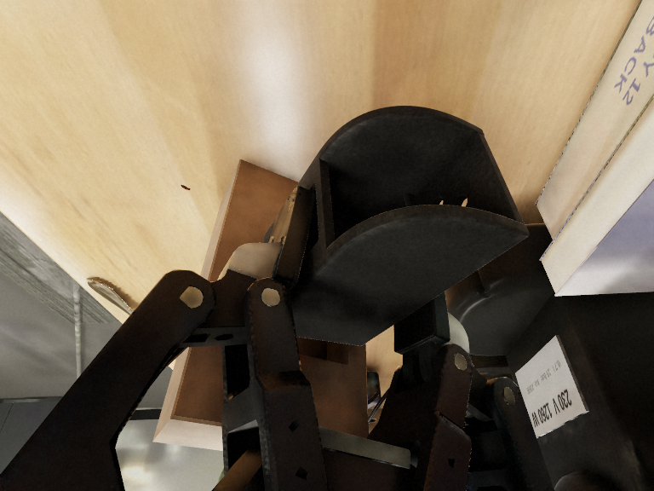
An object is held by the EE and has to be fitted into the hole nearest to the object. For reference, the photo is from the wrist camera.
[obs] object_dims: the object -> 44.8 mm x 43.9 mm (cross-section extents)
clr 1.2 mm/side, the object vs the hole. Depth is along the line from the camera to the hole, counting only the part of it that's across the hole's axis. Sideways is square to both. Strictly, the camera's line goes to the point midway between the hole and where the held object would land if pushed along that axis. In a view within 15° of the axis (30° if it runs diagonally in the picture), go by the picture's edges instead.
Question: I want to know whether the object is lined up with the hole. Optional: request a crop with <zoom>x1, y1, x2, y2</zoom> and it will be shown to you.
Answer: <zoom>140, 100, 520, 480</zoom>
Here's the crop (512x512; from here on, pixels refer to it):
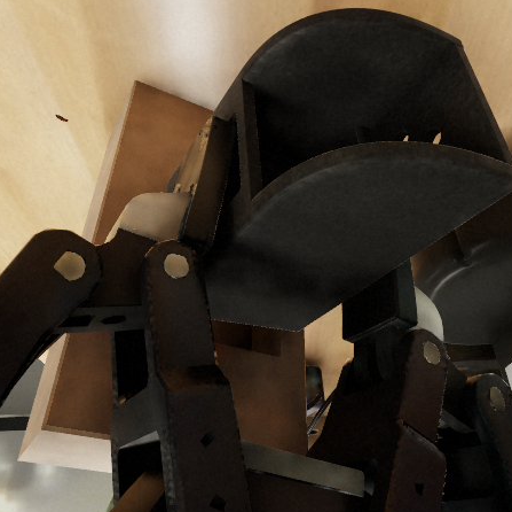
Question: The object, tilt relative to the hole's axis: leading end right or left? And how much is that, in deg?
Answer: 0.9° left
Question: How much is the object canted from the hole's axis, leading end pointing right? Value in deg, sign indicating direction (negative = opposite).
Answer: -0.9
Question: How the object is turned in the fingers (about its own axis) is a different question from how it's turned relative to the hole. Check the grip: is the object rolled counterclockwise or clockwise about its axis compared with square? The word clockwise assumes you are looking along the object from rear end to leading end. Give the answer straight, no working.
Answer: Counterclockwise
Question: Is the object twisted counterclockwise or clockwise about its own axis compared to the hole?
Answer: Counterclockwise
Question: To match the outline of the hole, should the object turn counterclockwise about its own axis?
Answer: No
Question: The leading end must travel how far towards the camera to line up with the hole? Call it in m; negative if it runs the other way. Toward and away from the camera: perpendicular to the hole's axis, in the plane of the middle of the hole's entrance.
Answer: 0.0020
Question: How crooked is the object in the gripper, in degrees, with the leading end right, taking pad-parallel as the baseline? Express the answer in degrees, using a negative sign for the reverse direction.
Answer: -0.1
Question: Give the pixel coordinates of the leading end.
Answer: (231, 255)
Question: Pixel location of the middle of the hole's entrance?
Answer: (217, 271)
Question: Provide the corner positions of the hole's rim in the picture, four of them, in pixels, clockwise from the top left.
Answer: (159, 191), (280, 231), (280, 358), (134, 324)
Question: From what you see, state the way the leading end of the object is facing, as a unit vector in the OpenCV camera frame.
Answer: [-0.48, 0.53, 0.70]
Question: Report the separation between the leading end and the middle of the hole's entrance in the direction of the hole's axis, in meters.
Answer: 0.0083
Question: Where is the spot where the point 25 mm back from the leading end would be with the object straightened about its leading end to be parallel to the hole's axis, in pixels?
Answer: (270, 213)
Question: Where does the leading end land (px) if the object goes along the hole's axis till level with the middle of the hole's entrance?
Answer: (220, 267)
